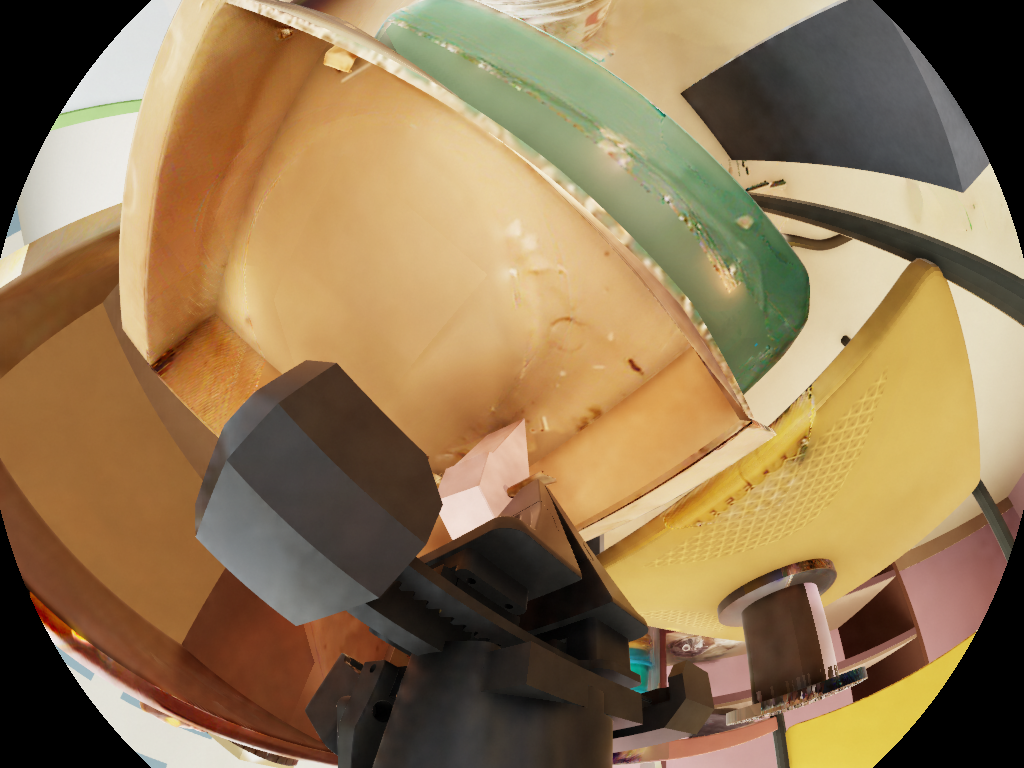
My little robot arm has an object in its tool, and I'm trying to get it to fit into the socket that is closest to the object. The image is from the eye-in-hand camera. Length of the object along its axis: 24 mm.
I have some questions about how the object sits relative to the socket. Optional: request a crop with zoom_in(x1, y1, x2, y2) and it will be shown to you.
zoom_in(480, 430, 580, 530)
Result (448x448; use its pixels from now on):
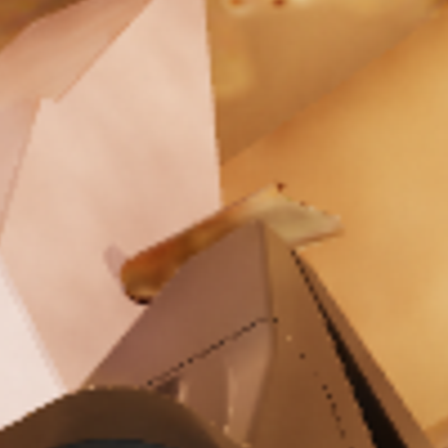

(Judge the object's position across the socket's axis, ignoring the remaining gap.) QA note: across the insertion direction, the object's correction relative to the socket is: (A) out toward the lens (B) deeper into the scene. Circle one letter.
B

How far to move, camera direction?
2.7 mm away from the camera.

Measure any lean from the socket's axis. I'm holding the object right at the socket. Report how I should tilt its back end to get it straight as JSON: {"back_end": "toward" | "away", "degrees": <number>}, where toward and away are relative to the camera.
{"back_end": "toward", "degrees": 12.3}

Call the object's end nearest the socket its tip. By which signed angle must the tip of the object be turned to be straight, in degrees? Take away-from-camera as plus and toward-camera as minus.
+12.3°

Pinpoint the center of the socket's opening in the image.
(128, 278)

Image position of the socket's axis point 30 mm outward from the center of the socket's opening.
(372, 191)

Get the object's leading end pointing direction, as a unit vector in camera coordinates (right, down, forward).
[-0.89, 0.39, 0.24]

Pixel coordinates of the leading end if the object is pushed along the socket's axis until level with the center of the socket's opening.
(116, 283)

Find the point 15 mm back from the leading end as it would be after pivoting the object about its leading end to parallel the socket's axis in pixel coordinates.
(243, 238)
